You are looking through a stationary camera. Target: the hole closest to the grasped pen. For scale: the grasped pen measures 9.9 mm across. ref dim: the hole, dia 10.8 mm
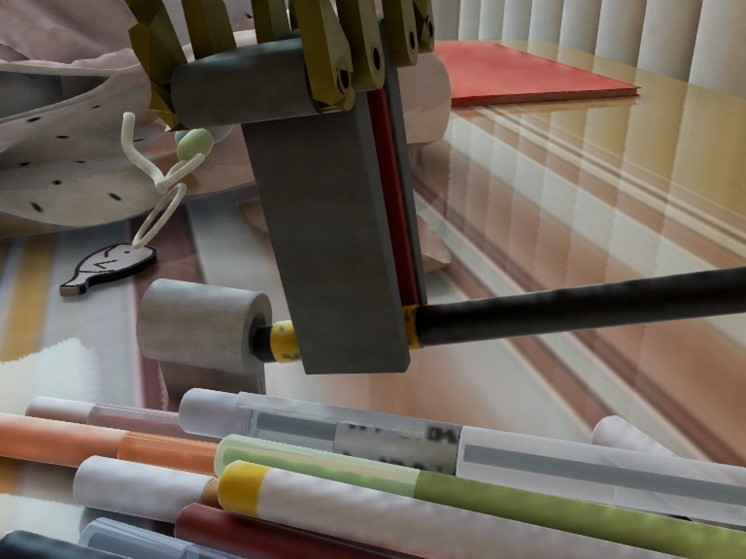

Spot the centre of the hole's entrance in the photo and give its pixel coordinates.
[257, 333]
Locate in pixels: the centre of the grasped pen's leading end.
[259, 345]
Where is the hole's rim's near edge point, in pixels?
[249, 332]
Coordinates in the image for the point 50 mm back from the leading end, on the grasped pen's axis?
[462, 321]
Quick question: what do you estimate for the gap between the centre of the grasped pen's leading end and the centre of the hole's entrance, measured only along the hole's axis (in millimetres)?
1.3 mm
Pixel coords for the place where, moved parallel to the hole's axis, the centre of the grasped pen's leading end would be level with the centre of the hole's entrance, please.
[253, 344]
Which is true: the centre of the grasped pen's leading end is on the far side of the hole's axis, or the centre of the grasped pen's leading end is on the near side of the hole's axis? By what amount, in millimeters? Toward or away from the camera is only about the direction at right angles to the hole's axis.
near side, 1.1 mm
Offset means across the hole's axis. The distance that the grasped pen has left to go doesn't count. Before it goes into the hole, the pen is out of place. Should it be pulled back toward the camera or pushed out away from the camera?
Pushed out
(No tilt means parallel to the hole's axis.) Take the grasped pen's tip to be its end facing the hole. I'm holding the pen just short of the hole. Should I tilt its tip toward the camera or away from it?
Toward the camera.
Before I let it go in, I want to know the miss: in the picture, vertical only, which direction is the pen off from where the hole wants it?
Down
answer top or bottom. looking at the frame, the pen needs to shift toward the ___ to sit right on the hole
top
